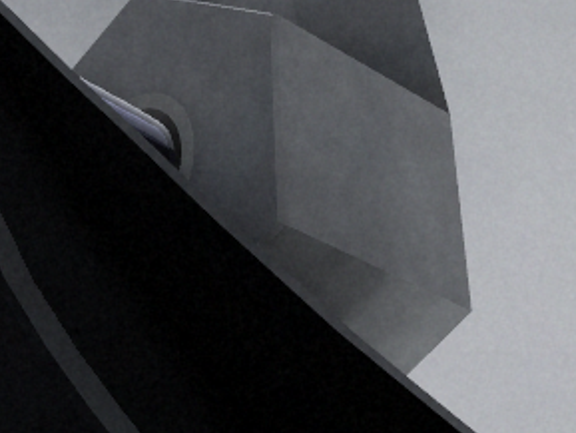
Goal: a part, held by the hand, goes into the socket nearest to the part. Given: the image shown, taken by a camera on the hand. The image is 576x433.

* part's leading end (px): (126, 178)
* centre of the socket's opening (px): (132, 172)
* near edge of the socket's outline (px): (172, 190)
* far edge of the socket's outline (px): (94, 155)
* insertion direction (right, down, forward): [0.75, 0.39, 0.53]
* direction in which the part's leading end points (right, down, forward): [0.73, 0.43, 0.54]
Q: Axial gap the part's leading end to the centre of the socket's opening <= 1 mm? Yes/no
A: no
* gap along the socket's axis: 0.3 cm
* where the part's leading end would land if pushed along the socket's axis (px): (152, 190)
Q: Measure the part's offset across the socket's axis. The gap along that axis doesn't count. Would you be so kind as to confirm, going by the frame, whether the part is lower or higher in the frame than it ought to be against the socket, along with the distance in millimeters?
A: Lower, 1 mm
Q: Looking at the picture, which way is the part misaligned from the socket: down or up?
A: Down
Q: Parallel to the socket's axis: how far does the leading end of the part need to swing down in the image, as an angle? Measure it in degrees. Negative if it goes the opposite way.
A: -2
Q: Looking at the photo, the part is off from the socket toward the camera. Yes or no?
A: Yes
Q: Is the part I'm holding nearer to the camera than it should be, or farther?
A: It's nearer than it should be.
